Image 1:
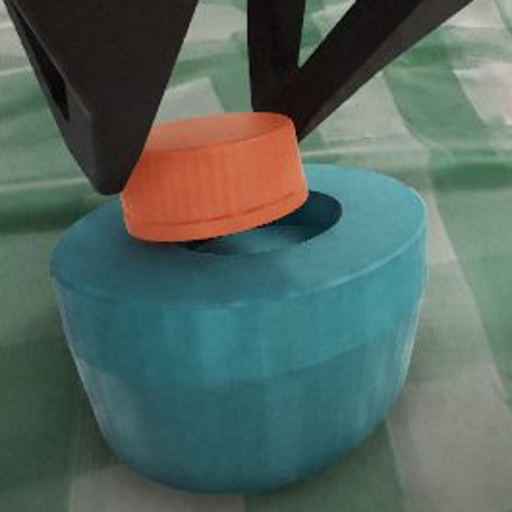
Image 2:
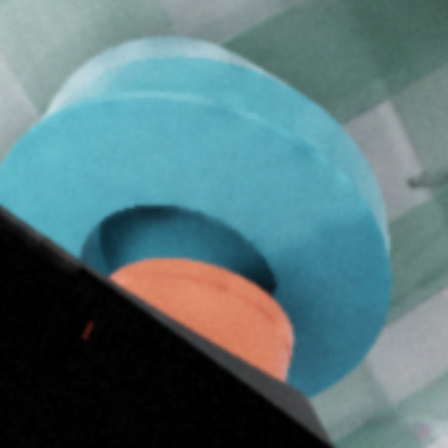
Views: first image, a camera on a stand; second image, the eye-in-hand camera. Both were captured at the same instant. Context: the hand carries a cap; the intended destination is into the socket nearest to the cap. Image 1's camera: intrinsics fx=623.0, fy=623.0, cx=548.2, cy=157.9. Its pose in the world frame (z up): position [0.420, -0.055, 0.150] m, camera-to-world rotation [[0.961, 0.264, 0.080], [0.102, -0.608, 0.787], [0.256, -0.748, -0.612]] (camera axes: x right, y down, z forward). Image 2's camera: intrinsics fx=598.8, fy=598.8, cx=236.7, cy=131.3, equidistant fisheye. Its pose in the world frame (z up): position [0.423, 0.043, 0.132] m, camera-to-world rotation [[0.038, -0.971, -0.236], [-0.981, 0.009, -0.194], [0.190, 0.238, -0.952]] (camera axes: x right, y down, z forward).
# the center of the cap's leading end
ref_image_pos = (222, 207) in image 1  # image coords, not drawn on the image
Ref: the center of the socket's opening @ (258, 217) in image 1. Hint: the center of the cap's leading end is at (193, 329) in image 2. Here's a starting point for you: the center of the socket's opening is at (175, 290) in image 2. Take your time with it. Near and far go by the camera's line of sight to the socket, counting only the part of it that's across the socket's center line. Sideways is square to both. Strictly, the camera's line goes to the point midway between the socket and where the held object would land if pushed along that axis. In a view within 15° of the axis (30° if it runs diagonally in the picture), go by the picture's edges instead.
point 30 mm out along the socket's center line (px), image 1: (242, 76)
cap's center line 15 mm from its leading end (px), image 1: (207, 136)
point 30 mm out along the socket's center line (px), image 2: (121, 436)
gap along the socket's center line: 0.35 cm
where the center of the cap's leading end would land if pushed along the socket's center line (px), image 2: (198, 315)
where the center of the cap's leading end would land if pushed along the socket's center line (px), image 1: (224, 223)
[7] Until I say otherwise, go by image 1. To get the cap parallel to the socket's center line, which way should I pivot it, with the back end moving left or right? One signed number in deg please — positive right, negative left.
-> +4
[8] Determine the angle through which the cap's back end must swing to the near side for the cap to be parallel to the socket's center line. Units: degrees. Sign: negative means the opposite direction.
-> +4
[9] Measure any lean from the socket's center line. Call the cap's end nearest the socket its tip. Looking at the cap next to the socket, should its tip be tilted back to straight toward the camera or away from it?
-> Its tip should be tilted back away from the camera.
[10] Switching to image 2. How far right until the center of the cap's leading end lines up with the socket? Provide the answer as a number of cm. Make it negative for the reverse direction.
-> -0.50
